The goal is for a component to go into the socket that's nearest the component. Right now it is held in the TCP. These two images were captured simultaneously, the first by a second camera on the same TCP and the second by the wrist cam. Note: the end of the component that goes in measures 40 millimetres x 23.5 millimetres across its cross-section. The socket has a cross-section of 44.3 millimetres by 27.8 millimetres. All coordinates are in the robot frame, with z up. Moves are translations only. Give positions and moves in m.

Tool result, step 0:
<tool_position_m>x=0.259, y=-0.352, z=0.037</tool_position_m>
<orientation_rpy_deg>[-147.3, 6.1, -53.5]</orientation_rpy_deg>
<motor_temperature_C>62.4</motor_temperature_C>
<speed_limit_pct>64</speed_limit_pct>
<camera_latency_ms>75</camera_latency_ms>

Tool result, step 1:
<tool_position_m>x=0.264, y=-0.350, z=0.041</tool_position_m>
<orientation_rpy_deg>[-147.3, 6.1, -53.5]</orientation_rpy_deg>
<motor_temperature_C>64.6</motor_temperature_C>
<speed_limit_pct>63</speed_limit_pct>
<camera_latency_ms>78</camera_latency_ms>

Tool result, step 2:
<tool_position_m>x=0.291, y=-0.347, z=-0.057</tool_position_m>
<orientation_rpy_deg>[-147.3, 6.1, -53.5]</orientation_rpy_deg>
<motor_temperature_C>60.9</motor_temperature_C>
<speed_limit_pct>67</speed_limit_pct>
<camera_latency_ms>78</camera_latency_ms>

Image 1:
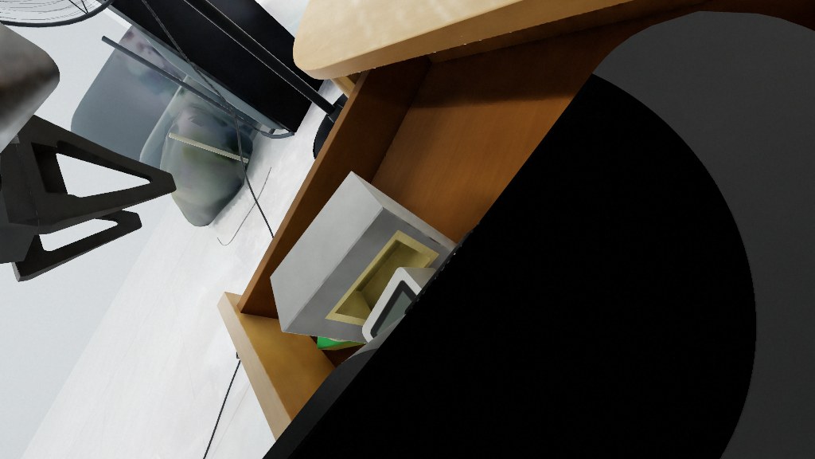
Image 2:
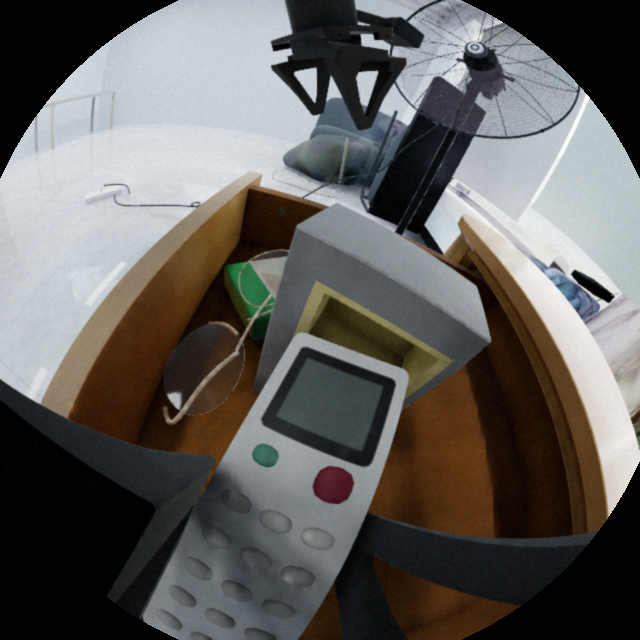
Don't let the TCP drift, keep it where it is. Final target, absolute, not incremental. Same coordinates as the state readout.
x=0.291, y=-0.347, z=-0.057
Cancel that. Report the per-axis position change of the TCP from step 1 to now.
x=0.027, y=0.003, z=-0.098
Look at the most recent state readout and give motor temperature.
60.9 C
